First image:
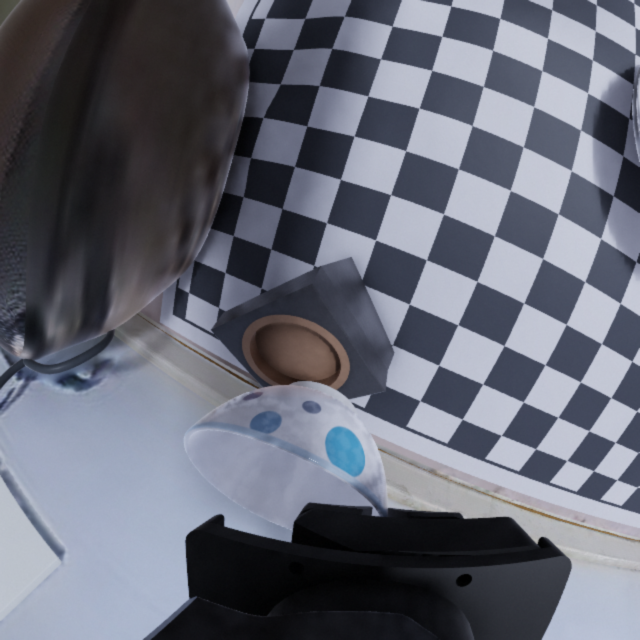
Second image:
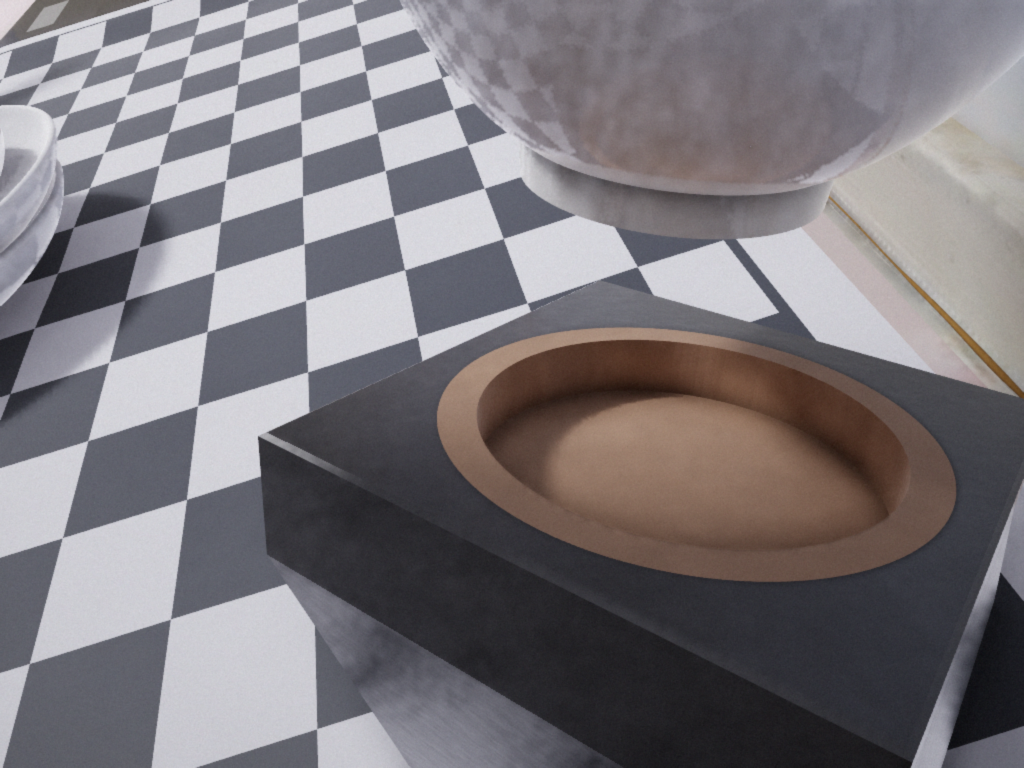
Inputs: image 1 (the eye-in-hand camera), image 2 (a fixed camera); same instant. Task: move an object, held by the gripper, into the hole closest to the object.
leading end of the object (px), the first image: (319, 409)
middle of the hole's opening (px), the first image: (293, 360)
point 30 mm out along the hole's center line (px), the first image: (280, 392)
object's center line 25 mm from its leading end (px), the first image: (304, 439)
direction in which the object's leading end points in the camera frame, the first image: [0.34, -0.55, 0.76]
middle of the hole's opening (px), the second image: (686, 422)
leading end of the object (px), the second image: (669, 180)
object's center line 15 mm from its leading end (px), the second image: (683, 91)
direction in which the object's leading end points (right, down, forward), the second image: [-0.06, 0.84, 0.54]
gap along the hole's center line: 32.4 mm
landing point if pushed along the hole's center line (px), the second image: (645, 353)
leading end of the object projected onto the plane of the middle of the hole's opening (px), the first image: (329, 373)
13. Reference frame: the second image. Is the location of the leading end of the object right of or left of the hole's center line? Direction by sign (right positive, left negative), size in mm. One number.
-8.6
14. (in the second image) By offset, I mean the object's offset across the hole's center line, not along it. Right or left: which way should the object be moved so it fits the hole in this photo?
right
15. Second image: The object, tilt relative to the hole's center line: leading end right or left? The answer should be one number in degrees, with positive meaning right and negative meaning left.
-1
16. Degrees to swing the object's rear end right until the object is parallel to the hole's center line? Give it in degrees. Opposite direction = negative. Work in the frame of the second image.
-1
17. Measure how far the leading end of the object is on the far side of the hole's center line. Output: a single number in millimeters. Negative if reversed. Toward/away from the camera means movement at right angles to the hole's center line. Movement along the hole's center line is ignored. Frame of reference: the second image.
25.7
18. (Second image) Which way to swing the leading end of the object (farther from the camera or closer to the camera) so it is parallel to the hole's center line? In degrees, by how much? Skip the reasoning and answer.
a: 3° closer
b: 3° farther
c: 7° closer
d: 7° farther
c
